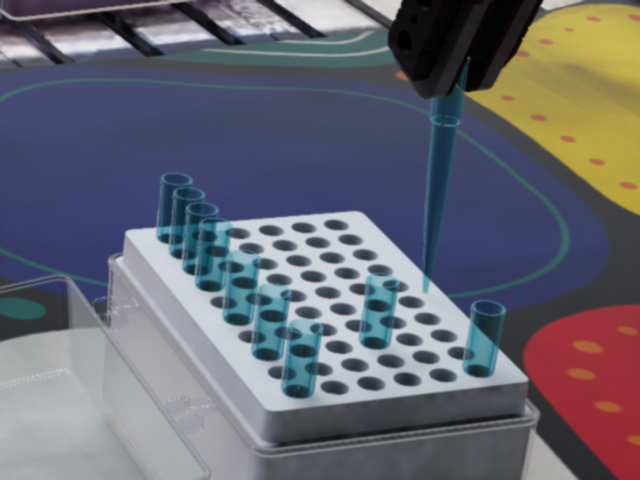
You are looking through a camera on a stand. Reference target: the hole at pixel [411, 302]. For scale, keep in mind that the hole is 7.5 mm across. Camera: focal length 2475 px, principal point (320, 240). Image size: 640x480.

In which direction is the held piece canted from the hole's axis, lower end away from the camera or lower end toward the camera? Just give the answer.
Toward

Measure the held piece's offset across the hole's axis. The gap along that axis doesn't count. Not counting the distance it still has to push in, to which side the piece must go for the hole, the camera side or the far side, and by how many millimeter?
To the camera side, 6.9 mm.

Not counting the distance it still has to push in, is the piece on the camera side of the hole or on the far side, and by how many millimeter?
On the far side, 6.9 mm.

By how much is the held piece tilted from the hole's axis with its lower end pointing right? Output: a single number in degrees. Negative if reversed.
1

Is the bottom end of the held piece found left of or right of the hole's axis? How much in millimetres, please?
3.4 mm right

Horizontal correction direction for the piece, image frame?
left

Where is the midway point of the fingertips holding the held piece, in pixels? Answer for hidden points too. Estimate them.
(447, 53)

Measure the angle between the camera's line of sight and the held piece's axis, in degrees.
67

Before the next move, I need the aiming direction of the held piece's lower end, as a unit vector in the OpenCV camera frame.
[-0.09, 0.92, 0.38]

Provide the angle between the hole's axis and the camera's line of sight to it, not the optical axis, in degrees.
64

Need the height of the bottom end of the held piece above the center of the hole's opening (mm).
0.2

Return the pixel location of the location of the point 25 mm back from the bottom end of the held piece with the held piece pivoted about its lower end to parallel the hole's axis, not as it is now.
(435, 212)

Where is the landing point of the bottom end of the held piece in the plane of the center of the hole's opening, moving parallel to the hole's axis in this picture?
(424, 293)

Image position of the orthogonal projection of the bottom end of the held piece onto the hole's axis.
(411, 301)
